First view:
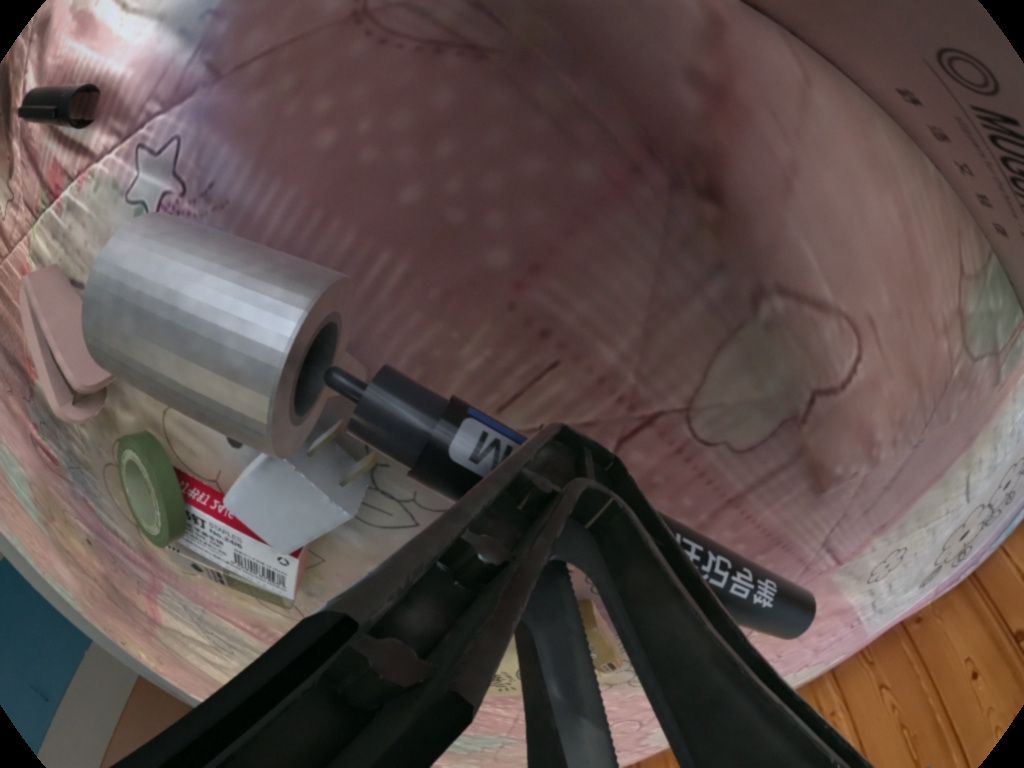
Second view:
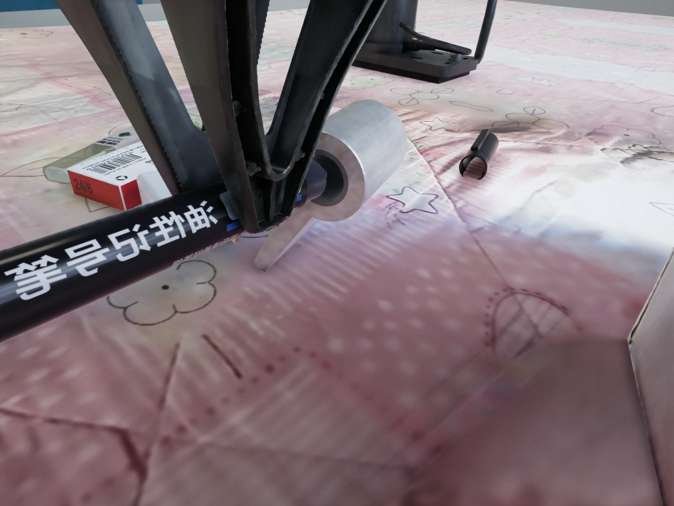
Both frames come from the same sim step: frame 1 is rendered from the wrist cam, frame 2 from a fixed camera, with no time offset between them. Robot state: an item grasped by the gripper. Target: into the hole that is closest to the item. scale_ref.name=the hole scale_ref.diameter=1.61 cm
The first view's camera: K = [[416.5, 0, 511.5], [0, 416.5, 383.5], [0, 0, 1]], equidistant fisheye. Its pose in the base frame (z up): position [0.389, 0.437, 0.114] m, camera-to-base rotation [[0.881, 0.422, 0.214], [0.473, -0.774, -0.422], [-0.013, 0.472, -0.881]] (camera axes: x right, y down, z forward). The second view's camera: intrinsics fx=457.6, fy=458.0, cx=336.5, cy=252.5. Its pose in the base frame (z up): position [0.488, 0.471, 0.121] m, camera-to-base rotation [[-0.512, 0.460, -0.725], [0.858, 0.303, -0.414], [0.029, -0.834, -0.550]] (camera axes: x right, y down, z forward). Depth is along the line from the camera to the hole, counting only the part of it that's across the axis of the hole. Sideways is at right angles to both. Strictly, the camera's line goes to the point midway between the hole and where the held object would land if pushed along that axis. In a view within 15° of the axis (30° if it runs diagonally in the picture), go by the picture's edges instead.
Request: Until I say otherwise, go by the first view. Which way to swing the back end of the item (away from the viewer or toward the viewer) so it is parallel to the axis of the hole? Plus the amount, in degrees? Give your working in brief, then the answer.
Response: If it were straight, the item would be seen about 75° from end-on
It's seen about 75° from end-on
Its back end leans 75 - 75 = 0°
Final answer: 0°

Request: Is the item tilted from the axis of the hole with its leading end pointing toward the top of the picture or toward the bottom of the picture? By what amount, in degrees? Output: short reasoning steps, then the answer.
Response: Leading end at (325, 371)
50 mm back along its center line: (606, 529)
If it were straight, that would be at (625, 479)
The difference has a component of 53.2 px toward the bottom of the picture
At about 6.09 px/mm, that's 53.2 / 6.09 = 8.7 mm
Its back end leans asin(8.7 / 50) = 10° that way, so its leading end points toward the top of the picture
Final answer: Up, 10°

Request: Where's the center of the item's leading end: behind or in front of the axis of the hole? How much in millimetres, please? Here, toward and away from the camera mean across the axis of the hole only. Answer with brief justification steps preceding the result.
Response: The first view: leading end at (325, 371), hole at (316, 369)
The second view: leading end at (324, 172), hole at (320, 178)
Let g be the gap along the axis, d the offset away from the first view's camera, and s the offset downward in the first view
s ≈ -0.1 mm
In the first view it looks 1.3 mm out along the axis: 0.96 g + 0.27 d = 1.3
In the second view it looks -2.0 mm out along the axis: 0.58 g + 0.8 d + 0.16 s = -2.0
Solving: g = 2.6 mm, d = -4.3 mm
Final answer: In front, 4.3 mm
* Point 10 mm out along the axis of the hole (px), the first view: (373, 391)
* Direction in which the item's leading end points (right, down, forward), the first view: [-0.85, -0.51, -0.13]
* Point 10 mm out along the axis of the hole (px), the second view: (305, 190)
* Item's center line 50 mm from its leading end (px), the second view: (199, 220)
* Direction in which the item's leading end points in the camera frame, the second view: [0.54, -0.35, 0.76]
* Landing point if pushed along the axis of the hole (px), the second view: (328, 169)
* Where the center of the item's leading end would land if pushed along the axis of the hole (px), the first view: (309, 365)

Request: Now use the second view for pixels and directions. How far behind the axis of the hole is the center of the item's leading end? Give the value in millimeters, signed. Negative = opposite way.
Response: -4.4

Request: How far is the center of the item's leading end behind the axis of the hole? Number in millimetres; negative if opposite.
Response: -4.4

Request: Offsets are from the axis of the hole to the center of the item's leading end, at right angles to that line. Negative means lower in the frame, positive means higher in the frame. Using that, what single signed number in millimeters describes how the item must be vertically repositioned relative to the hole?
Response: -0.7 mm

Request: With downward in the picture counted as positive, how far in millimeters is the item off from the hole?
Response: -0.7 mm
